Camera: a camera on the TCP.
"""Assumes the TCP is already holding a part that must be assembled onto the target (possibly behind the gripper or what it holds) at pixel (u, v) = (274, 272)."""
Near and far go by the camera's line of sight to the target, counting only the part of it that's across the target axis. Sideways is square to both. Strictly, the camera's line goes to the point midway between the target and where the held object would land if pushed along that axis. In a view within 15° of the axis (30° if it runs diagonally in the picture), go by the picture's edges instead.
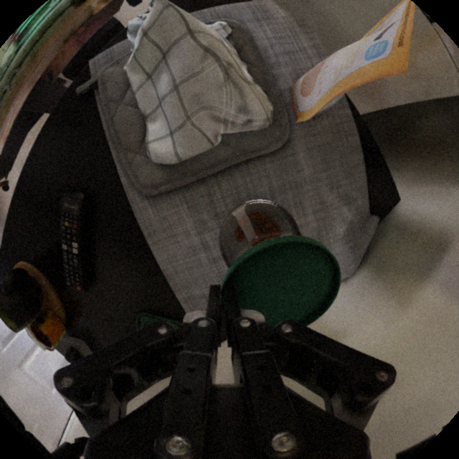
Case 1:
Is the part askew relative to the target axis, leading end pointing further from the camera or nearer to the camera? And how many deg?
nearer, 4°
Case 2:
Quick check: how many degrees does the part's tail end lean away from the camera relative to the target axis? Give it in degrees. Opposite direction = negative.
4
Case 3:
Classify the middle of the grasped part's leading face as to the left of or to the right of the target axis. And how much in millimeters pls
0.0 mm
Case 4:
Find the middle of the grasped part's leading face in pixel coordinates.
(282, 290)
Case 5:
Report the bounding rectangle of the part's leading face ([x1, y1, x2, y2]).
[221, 235, 337, 328]
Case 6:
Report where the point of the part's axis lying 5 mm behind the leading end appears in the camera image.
(284, 294)
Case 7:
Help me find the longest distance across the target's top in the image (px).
83 px
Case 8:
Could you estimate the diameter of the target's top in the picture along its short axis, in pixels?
69 px
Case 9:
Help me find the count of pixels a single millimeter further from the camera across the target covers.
1.0
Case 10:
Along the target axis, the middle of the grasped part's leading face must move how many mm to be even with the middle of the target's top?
26.1 mm
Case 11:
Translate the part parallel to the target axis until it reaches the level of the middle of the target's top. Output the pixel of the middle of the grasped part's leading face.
(274, 272)
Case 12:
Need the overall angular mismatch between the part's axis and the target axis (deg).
5°
